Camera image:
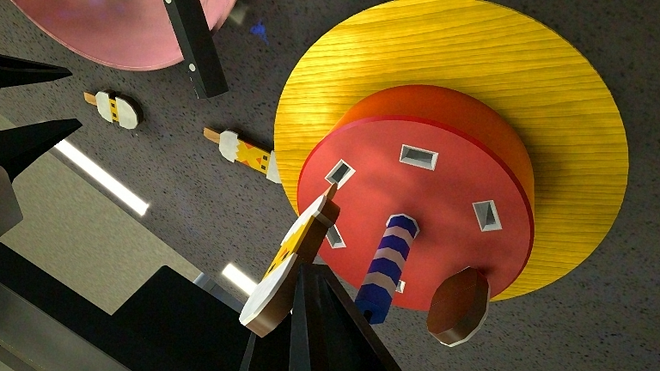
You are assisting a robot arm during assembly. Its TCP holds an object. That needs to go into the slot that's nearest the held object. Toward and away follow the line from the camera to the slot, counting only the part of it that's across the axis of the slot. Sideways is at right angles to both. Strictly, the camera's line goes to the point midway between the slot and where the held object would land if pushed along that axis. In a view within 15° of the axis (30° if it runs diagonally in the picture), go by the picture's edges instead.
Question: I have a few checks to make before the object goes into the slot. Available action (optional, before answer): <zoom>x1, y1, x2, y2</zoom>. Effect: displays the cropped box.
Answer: <zoom>270, 140, 390, 260</zoom>
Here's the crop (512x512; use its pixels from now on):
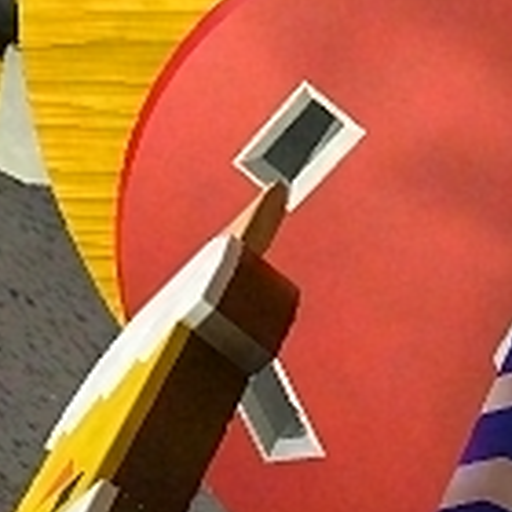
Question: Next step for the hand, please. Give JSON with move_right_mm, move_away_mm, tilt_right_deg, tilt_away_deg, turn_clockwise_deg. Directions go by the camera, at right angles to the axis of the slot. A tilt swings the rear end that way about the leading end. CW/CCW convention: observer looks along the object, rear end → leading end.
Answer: {"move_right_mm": -0.3, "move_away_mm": 0.2, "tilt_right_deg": -5, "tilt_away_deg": 0, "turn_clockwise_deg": -2}
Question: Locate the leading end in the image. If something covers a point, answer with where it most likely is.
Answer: (262, 203)
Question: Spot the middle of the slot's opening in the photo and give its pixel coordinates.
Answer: (297, 147)
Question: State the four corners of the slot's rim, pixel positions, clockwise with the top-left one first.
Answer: (307, 94), (352, 131), (288, 199), (245, 163)
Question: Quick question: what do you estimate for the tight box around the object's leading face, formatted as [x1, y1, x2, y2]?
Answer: [233, 175, 291, 229]
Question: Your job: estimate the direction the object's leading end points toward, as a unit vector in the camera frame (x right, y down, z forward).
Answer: [0.30, -0.56, 0.77]
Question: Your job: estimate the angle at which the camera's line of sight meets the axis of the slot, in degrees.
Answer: 38
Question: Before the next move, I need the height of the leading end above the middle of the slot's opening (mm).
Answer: 10.8
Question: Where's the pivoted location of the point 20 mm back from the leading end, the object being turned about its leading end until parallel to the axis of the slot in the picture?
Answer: (178, 320)
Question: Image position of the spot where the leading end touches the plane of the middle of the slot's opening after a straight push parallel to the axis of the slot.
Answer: (301, 148)
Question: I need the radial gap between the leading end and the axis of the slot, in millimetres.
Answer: 0.4
